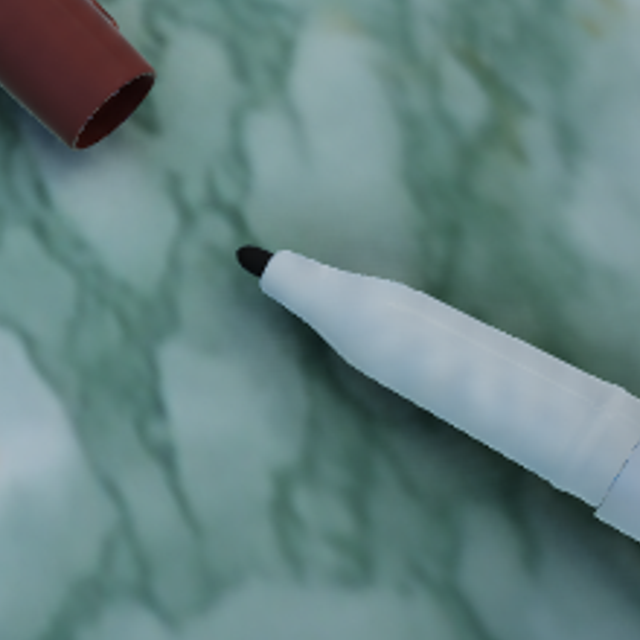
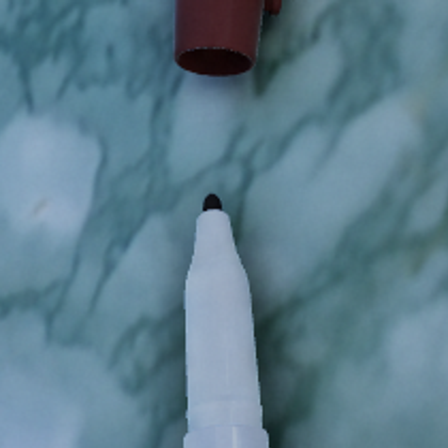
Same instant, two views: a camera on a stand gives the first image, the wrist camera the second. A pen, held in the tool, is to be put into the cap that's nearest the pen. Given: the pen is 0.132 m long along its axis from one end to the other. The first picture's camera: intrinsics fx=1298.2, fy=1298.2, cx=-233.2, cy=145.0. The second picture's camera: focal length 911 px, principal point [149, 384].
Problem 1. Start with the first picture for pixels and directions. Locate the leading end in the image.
[237, 250]

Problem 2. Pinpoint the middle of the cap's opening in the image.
[114, 111]

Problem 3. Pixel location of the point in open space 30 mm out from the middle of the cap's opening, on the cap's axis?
[366, 358]

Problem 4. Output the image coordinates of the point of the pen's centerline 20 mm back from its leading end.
[460, 369]

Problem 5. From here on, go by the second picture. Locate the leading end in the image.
[211, 194]

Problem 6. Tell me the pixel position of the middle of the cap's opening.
[214, 62]

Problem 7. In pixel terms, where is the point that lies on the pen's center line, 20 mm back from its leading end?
[219, 336]

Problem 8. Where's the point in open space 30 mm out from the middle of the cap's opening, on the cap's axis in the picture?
[196, 296]

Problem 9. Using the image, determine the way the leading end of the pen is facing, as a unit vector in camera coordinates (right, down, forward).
[-0.03, -0.95, 0.32]

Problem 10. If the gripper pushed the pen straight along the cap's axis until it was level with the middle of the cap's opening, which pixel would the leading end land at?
[220, 70]

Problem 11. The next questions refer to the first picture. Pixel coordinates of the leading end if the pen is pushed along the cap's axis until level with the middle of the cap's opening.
[110, 125]

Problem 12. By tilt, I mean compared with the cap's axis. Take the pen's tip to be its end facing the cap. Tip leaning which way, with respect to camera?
Away from the camera.

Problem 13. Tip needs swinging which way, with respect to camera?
Toward the camera.

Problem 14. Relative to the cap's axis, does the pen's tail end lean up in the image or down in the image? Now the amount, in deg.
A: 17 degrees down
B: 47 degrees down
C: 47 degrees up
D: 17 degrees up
D

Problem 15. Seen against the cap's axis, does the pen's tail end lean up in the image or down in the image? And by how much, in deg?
17 degrees up

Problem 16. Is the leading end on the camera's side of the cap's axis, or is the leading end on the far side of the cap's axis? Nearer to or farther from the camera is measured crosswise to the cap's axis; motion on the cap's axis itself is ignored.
far side
